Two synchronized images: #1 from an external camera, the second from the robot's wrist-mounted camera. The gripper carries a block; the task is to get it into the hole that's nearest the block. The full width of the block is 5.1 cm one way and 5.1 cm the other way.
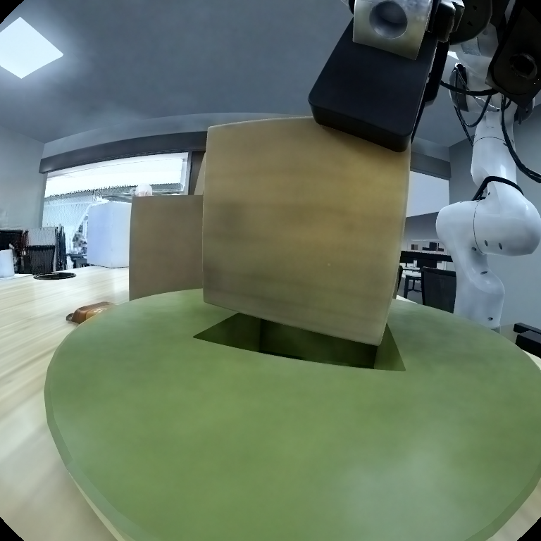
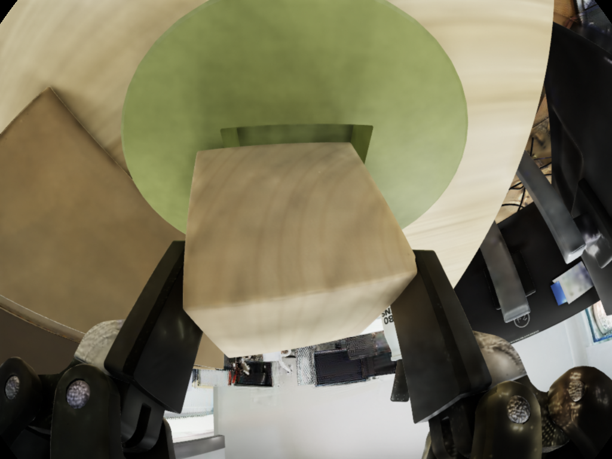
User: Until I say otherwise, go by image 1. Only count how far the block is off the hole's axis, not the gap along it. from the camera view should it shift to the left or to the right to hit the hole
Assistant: to the right
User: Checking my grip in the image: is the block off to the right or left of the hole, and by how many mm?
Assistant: Left, 1.3 mm
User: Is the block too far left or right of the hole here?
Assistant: left
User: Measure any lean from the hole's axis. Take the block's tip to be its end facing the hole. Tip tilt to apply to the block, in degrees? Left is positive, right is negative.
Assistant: -2°
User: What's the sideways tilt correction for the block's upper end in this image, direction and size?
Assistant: Left, 2°
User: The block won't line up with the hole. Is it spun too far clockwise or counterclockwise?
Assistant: It's spun 5° too far clockwise.
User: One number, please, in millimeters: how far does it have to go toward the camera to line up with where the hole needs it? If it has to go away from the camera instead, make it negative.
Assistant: +9.3 mm
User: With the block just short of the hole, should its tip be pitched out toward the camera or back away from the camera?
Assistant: Out toward the camera
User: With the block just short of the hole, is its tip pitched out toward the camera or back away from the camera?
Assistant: Back away from the camera
